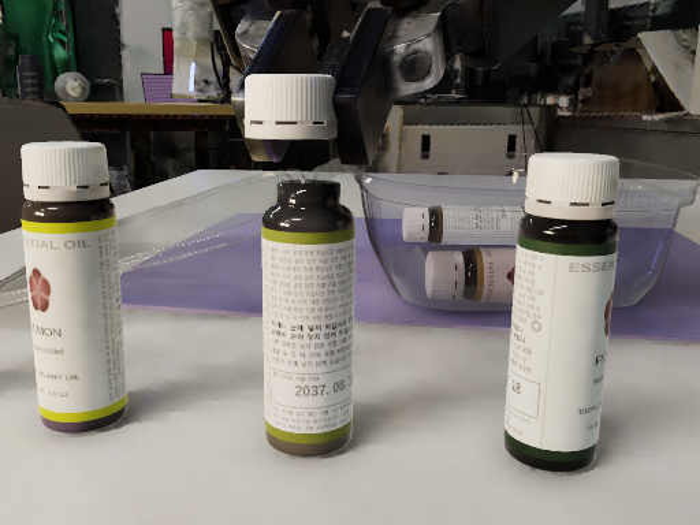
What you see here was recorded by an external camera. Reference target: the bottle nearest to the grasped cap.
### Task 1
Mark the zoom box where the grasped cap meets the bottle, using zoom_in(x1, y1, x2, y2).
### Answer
zoom_in(210, 40, 400, 230)
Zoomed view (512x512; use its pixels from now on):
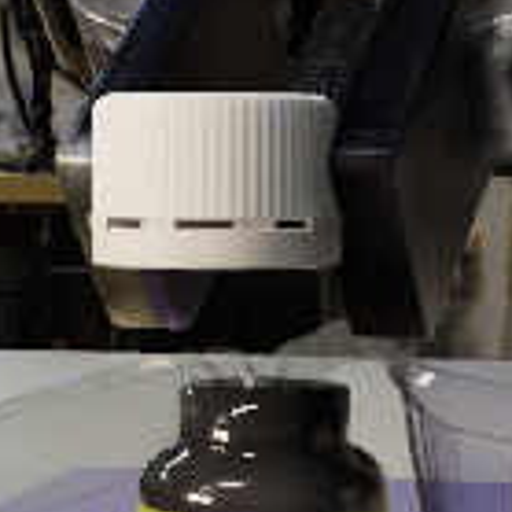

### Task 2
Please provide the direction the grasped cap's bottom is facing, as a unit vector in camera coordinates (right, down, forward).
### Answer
[0.00, 0.97, 0.22]

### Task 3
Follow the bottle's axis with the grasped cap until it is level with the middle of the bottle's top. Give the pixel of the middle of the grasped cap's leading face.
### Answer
(218, 398)

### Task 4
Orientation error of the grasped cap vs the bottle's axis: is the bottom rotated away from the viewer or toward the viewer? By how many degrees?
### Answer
0°

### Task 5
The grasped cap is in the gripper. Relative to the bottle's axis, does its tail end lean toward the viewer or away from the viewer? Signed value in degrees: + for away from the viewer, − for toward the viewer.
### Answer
0

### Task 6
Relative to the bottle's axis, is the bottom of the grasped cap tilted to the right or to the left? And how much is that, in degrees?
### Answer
0°

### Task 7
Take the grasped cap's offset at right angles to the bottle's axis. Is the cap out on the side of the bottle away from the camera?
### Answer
No

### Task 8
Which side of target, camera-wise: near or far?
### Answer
Near.

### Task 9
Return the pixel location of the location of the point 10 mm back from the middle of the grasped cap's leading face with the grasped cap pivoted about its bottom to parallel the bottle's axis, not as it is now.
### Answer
(217, 144)

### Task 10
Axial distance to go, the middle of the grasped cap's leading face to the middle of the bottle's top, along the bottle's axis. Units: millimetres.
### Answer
11.8 mm

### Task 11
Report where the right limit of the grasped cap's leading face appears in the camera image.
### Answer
(340, 263)

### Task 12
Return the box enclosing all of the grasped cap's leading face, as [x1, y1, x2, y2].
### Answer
[93, 257, 339, 269]

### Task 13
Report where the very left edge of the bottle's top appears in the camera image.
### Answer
(177, 385)

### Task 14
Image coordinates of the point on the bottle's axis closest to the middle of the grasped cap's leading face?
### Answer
(264, 258)

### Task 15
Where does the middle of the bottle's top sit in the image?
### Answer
(264, 386)
